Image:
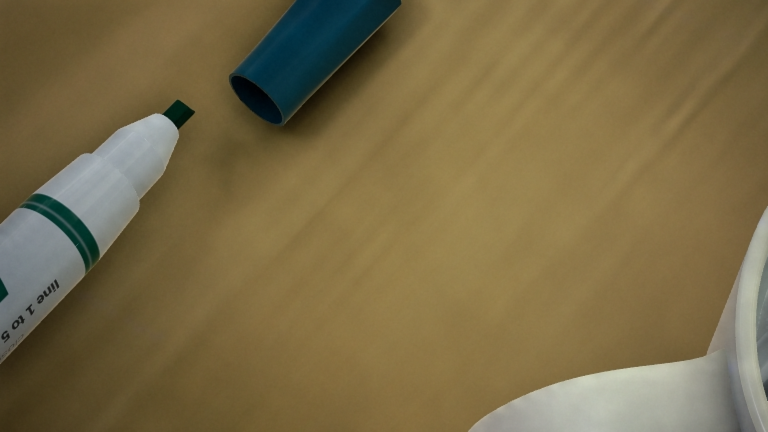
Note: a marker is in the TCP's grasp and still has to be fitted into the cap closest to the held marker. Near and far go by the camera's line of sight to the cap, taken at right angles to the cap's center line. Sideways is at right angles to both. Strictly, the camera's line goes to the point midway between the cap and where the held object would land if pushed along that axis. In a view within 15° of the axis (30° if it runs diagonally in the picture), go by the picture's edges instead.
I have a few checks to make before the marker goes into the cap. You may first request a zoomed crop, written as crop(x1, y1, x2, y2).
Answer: crop(80, 0, 380, 300)
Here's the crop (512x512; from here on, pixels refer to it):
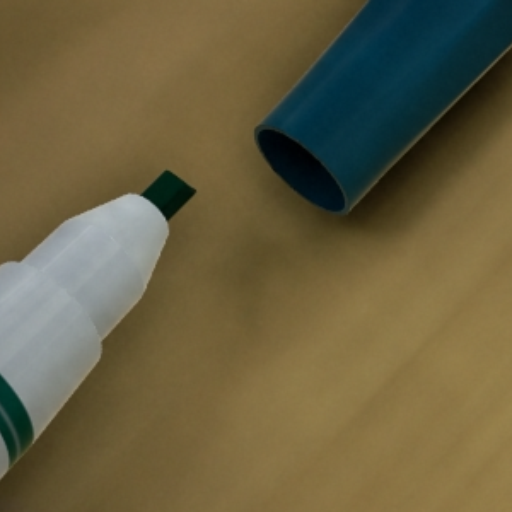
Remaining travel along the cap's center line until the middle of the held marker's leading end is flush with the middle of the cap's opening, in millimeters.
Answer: 11.5 mm
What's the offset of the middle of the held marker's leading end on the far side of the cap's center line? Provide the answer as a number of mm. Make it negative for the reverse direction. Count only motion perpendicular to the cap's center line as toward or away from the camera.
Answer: -4.9
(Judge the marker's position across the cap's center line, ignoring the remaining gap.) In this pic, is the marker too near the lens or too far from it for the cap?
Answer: Too near
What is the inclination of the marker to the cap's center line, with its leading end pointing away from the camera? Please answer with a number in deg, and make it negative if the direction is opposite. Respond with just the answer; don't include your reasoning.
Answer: +9.0
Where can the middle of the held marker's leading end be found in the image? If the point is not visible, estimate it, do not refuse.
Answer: (188,177)
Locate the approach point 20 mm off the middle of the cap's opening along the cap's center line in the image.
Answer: (187,292)
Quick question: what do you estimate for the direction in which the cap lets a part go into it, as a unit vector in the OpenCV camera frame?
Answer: [0.63, -0.70, 0.33]
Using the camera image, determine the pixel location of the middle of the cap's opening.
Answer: (301,170)
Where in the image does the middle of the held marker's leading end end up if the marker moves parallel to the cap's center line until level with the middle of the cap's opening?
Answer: (254,107)
